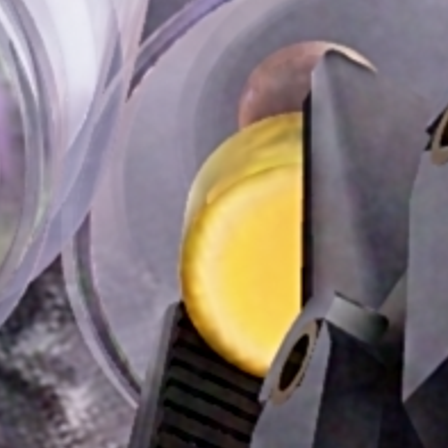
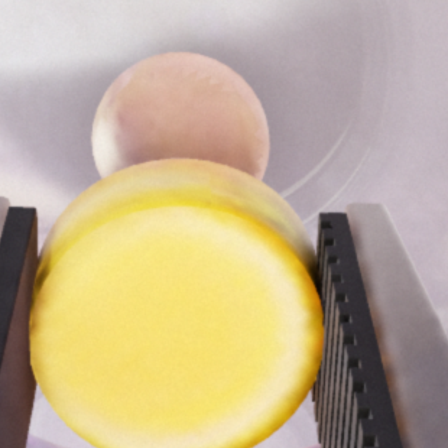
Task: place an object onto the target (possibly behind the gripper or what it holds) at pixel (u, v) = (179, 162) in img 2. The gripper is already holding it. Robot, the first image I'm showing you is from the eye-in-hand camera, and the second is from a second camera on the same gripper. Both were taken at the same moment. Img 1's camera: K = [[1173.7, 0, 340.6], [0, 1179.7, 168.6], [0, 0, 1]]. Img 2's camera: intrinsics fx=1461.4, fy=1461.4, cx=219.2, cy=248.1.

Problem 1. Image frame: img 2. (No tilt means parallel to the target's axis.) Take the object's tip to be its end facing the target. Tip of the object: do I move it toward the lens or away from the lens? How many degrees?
Toward the lens, 3°
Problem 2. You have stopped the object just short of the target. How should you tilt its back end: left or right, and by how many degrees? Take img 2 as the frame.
Left, 2°
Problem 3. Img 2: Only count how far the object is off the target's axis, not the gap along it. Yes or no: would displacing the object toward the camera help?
Yes
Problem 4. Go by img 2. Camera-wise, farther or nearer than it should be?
Farther
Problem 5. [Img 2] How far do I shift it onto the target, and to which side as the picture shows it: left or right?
1.9 mm to the left
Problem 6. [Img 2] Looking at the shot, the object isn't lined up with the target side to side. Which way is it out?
Right
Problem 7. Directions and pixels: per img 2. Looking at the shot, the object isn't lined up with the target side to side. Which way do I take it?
Left
